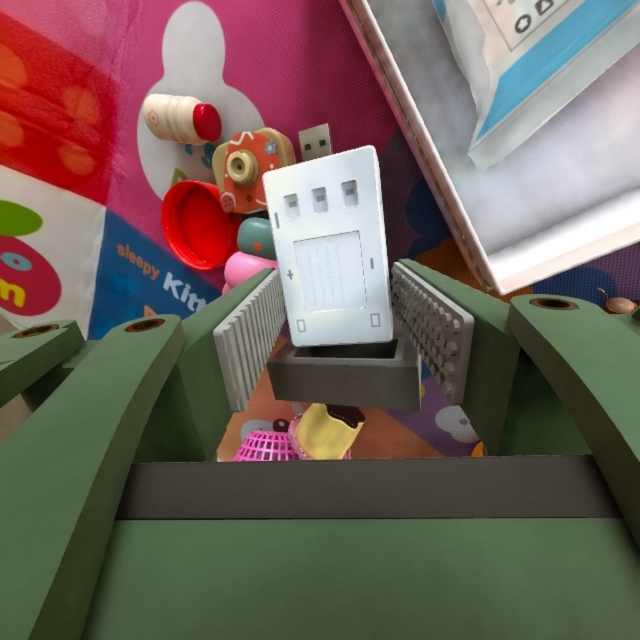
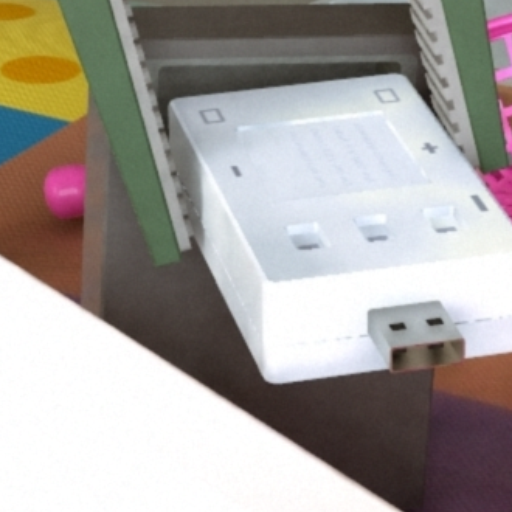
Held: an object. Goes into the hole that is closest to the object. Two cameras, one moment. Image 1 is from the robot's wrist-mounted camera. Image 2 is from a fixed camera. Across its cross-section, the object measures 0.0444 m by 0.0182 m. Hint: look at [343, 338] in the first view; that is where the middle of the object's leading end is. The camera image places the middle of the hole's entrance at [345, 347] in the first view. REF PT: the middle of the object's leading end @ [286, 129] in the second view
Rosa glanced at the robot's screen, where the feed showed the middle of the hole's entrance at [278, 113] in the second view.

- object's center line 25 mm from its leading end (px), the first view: [336, 284]
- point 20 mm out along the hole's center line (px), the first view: [339, 306]
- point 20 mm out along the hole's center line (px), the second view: [304, 150]
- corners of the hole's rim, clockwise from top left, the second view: [158, 66], [401, 61], [394, 160], [154, 166]
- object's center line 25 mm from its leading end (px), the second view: [322, 188]
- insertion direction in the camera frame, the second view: [-0.21, -0.32, 0.92]
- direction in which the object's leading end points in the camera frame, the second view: [-0.23, -0.41, 0.88]
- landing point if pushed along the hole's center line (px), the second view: [281, 122]
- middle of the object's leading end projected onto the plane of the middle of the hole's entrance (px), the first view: [344, 346]
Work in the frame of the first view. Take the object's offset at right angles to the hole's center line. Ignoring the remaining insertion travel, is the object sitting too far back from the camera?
Yes.
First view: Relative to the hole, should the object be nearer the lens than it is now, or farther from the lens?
Nearer
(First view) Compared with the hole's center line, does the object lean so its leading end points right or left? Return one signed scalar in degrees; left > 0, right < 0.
+1
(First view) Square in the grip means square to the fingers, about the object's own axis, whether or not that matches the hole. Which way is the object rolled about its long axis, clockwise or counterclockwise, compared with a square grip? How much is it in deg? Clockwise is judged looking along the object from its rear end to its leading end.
13° clockwise
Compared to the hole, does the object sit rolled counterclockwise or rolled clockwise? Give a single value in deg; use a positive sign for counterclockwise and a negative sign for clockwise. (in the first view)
+5
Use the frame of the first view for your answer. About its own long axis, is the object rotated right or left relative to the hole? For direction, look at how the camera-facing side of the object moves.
right
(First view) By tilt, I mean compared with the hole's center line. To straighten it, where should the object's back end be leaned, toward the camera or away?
It should be leaned toward the camera.
